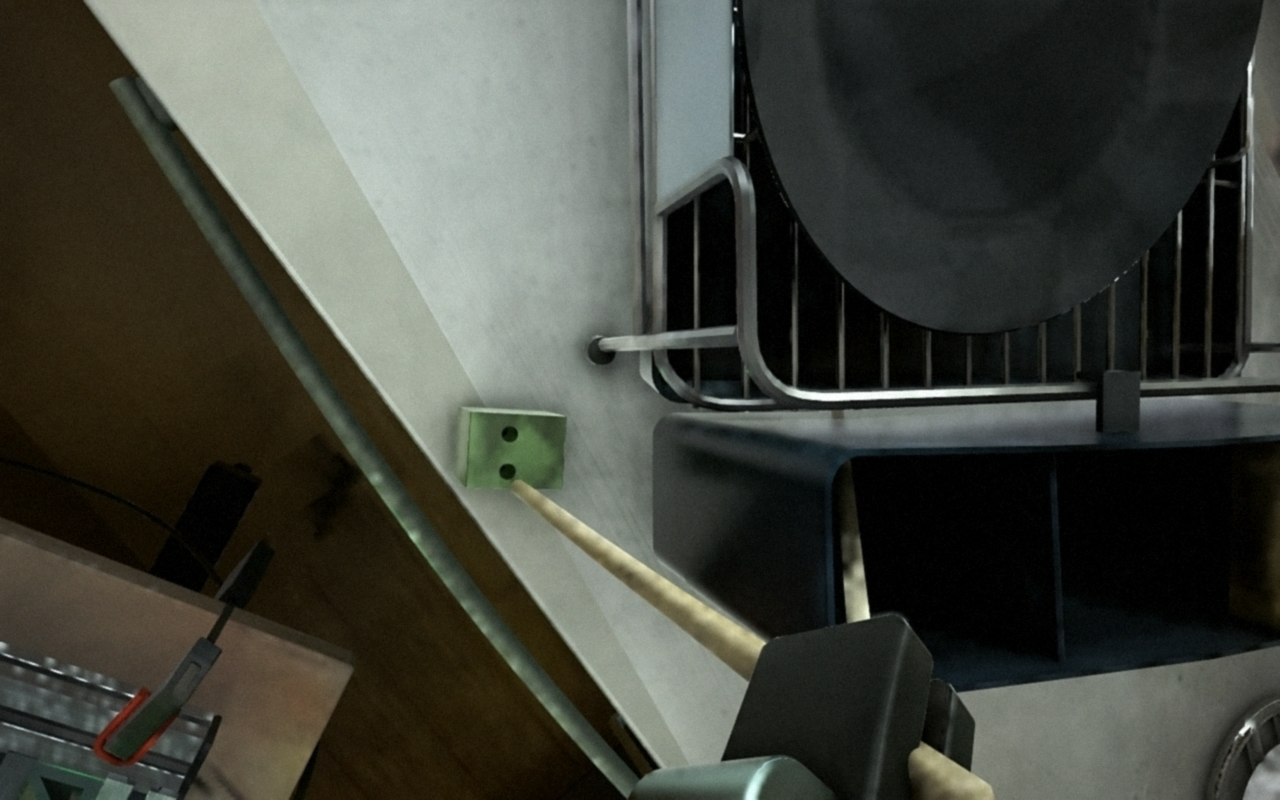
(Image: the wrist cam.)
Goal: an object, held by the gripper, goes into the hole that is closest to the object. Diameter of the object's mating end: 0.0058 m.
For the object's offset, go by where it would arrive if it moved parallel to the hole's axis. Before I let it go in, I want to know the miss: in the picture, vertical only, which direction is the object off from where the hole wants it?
Down
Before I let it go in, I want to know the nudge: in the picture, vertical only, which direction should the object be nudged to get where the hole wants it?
Up
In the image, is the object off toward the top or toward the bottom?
Bottom
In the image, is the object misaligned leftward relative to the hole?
No
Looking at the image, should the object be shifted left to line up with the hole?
Yes
